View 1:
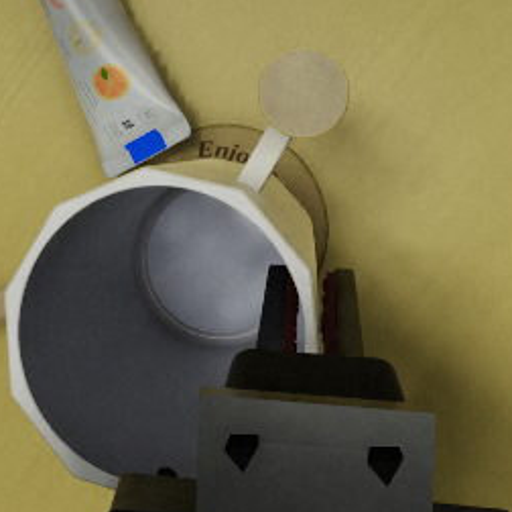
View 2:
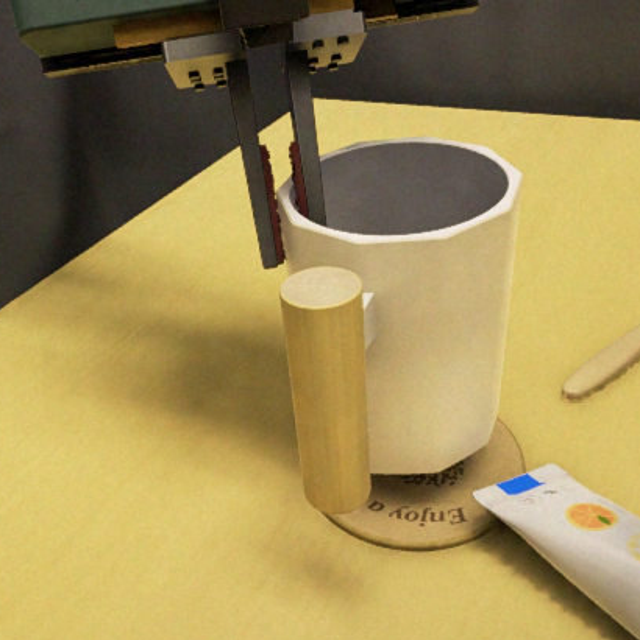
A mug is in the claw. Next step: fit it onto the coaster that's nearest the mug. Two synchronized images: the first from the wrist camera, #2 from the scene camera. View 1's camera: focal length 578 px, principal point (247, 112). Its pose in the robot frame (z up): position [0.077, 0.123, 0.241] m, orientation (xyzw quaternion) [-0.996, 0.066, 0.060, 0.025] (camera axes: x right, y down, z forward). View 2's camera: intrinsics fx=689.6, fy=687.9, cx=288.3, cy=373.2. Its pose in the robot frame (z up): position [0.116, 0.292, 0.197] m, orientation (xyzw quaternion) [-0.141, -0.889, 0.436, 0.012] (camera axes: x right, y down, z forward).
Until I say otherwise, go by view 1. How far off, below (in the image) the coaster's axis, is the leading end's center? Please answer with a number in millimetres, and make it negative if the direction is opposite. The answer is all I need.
+7.9

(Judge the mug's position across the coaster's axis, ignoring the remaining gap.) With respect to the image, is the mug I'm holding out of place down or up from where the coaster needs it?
down

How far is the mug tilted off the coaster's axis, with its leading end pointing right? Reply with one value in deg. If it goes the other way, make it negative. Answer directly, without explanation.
-0.9

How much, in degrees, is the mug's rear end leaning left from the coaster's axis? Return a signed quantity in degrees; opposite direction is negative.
-0.9

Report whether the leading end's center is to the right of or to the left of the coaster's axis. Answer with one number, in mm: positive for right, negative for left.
+3.0
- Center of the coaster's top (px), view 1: (223, 228)
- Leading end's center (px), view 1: (220, 255)
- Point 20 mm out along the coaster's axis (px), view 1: (216, 235)
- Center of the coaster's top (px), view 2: (411, 456)
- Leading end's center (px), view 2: (400, 405)
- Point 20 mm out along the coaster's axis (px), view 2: (411, 423)
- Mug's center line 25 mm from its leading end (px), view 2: (399, 362)
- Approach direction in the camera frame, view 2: [0.10, 0.78, 0.62]
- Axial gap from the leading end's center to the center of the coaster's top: 24.5 mm
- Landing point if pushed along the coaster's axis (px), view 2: (400, 445)
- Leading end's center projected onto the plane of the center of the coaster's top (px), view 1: (229, 245)

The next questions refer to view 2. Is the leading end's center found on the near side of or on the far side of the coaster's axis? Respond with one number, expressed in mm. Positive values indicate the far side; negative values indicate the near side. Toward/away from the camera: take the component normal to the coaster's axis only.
+6.8

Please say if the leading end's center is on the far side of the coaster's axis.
Yes

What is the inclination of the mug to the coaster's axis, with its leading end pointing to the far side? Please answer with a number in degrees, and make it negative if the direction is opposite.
+1.0

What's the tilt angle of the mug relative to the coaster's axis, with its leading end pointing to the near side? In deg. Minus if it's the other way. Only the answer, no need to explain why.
-1.0
